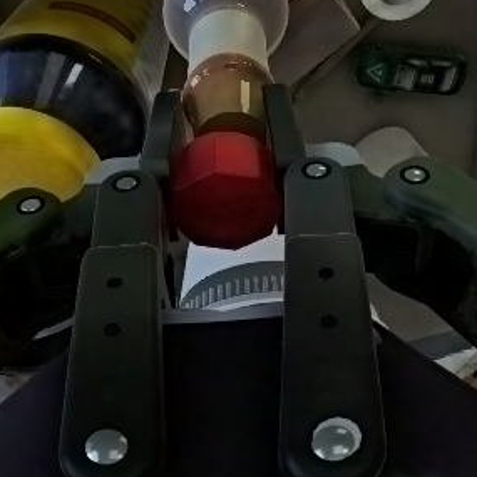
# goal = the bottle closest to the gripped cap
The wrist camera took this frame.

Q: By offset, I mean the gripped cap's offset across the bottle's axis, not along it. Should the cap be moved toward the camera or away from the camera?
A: toward the camera

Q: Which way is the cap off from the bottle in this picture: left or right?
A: left

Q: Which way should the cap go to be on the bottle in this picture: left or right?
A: right
